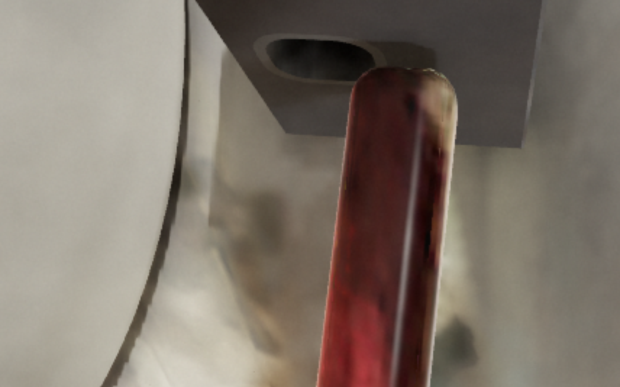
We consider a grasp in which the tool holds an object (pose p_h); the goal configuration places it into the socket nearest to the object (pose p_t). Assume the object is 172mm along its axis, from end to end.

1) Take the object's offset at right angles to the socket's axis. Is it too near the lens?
Yes
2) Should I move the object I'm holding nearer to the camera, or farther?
I should move it farther.
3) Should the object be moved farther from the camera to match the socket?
Yes
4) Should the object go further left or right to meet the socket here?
left
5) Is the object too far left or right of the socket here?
right
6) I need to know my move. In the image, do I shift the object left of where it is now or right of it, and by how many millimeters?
Left of it, 12.8 mm
